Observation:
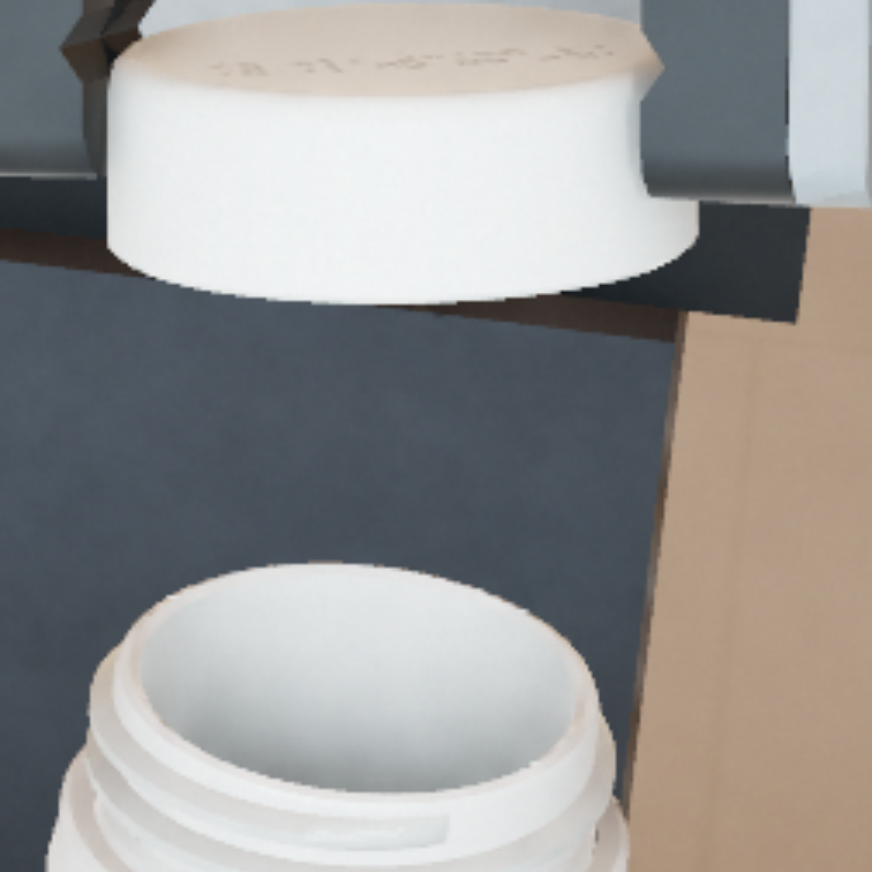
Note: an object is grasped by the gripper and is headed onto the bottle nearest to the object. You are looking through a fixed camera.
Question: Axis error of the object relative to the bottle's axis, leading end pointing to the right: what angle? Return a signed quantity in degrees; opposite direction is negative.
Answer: 6
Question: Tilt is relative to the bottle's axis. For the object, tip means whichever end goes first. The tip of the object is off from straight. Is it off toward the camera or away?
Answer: toward
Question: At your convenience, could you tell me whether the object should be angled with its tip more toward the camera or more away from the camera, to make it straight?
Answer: Away
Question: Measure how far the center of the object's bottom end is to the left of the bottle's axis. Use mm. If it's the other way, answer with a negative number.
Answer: -0.2
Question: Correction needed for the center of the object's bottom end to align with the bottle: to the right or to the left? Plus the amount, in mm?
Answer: Left, 0.2 mm
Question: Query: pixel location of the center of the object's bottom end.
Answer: [402, 241]
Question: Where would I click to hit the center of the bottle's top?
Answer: [358, 675]
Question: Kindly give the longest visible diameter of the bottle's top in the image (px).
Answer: 490 px
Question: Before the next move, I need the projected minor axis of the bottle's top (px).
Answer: 242 px
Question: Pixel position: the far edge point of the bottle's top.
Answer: [369, 559]
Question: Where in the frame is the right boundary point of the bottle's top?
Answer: [602, 699]
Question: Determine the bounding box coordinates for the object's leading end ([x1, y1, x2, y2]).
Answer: [108, 184, 695, 304]
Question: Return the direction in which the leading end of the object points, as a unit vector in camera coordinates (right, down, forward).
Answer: [0.02, 0.98, 0.22]
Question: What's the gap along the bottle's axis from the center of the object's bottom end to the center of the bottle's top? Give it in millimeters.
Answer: 33.0 mm
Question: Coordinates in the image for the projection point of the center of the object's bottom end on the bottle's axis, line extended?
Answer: [399, 240]
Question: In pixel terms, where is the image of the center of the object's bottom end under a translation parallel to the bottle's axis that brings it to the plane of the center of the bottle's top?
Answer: [361, 677]
